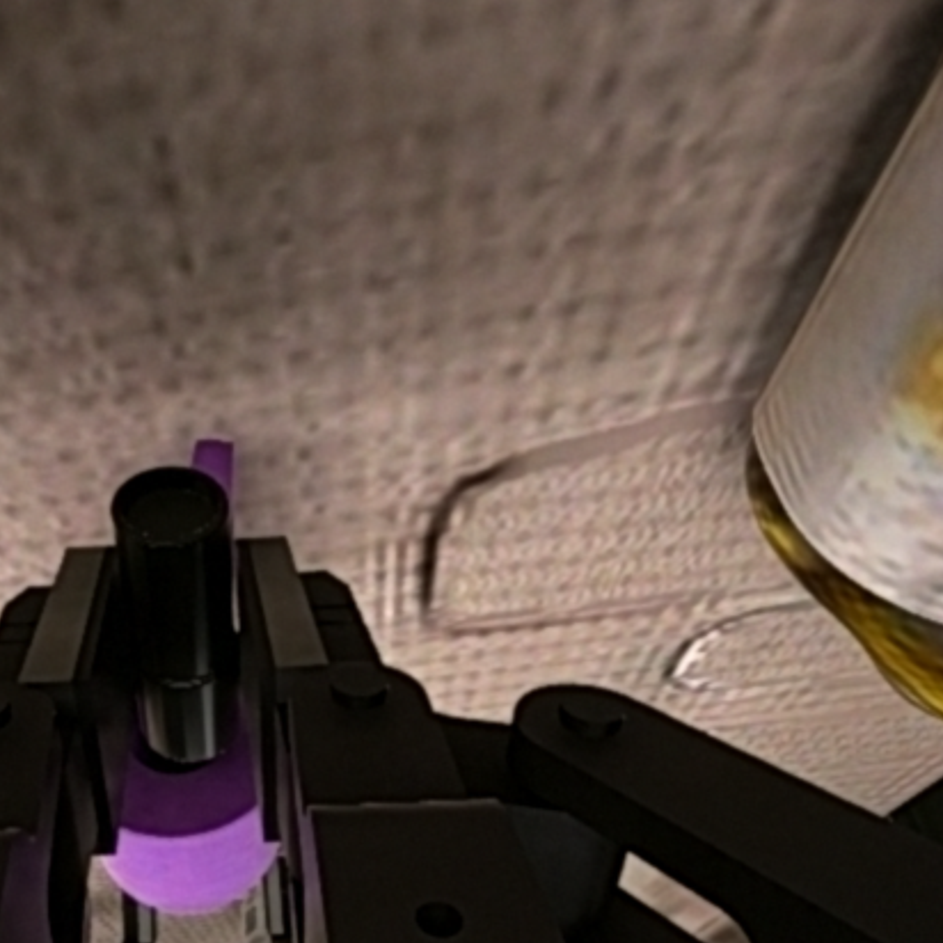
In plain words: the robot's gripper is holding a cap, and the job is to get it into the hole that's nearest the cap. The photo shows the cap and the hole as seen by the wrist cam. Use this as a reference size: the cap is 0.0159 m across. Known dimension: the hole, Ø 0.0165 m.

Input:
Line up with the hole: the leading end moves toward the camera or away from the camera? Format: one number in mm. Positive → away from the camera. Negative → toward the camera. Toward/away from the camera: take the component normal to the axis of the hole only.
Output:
-0.1
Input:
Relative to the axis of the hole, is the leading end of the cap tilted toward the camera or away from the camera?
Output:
Toward
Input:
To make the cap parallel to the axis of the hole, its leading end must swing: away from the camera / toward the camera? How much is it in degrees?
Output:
6.2° away
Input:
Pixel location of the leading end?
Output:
x=191, y=719
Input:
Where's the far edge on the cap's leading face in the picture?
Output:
x=186, y=679
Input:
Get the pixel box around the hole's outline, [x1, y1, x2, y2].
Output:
[123, 681, 228, 774]
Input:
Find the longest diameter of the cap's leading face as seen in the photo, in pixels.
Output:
102
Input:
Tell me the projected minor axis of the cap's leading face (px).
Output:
84
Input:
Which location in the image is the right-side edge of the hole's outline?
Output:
x=228, y=720
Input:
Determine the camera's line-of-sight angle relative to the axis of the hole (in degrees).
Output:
27.8
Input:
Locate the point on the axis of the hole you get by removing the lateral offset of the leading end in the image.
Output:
x=175, y=722
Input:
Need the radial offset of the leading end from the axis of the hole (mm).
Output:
2.5
